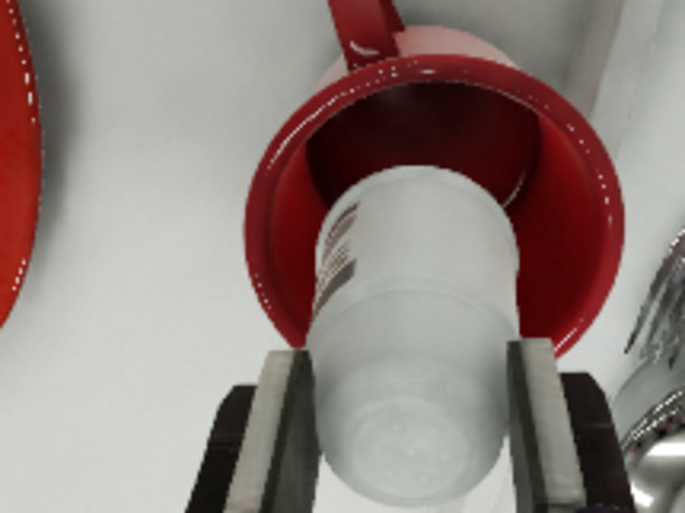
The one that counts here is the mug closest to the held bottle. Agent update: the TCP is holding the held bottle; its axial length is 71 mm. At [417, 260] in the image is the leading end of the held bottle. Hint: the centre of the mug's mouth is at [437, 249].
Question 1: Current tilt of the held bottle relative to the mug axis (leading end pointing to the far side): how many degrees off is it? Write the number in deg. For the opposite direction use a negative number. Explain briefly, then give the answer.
Leading end at [417, 260]
50 mm back along its center line: [412, 380]
If it were straight, that would be at [418, 387]
The difference has a component of 7.4 px to the near side
At about 4.72 px/mm, that's 7.4 / 4.72 = 1.6 mm
Its rear end leans asin(1.6 / 50) = 2° that way, so its leading end points to the far side
Answer: 2
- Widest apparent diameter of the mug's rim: 342 px
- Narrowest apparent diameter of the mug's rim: 308 px
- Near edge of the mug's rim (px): [432, 80]
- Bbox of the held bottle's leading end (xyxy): [317, 165, 516, 347]
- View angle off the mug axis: 25°
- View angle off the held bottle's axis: 24°
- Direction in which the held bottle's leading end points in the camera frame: [0.03, -0.34, 0.94]
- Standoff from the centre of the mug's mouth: 6.6 mm
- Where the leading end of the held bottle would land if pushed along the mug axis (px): [416, 248]
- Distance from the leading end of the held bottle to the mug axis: 4.9 mm
